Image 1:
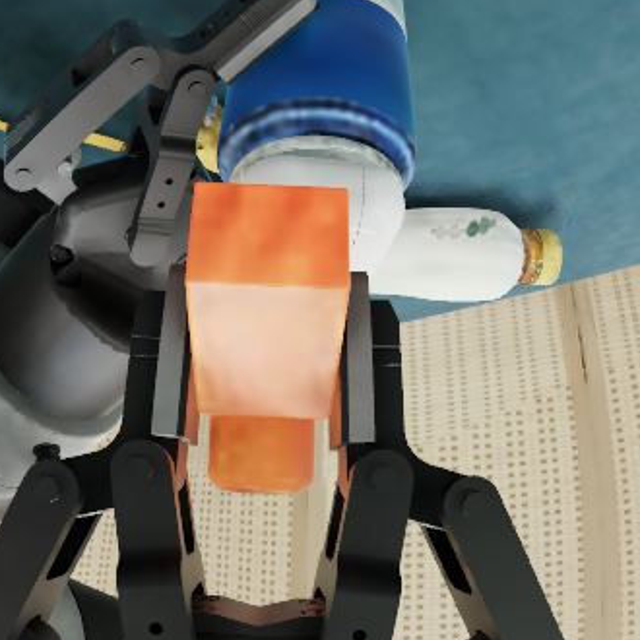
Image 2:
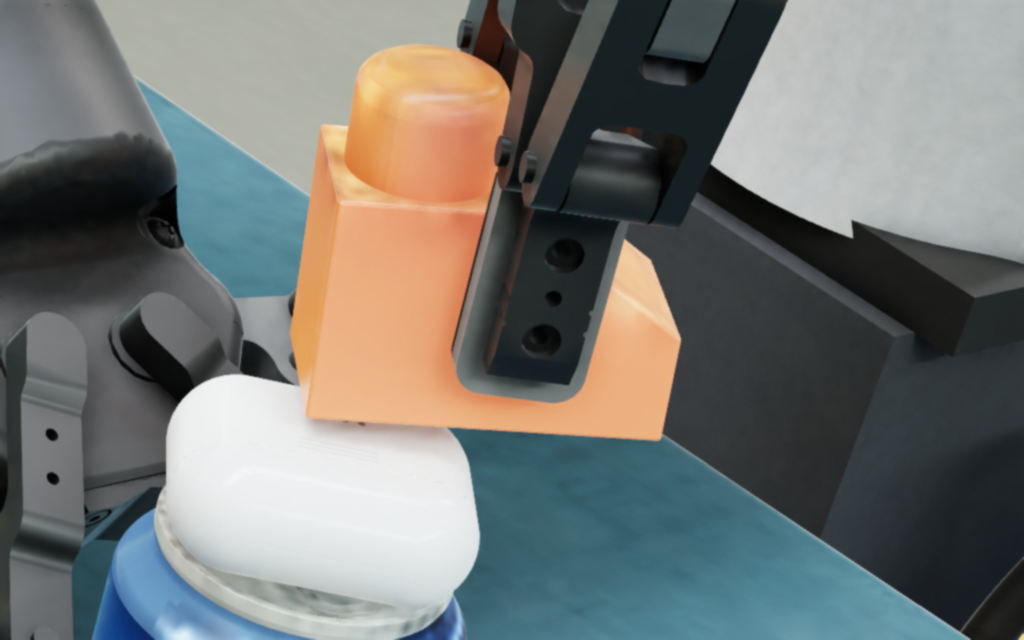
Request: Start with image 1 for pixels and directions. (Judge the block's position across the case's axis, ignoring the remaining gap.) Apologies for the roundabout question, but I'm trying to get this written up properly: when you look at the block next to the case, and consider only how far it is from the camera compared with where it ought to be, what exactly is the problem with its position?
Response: It's too close to the camera
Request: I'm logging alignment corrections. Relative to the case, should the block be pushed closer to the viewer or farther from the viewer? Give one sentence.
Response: It should be pushed farther from the viewer.
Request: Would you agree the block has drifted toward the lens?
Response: Yes
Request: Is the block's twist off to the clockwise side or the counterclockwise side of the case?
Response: counterclockwise
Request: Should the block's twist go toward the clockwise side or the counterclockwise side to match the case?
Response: clockwise
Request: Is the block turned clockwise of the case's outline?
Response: No.
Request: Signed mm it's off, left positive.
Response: 11.5 mm
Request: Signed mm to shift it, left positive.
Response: -11.5 mm
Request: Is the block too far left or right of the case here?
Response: left
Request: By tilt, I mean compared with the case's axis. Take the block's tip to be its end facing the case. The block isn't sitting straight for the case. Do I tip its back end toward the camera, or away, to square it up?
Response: Toward
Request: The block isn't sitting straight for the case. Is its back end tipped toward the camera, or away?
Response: Away
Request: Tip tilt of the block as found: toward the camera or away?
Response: As found, the tip is tilted 7° toward the camera.
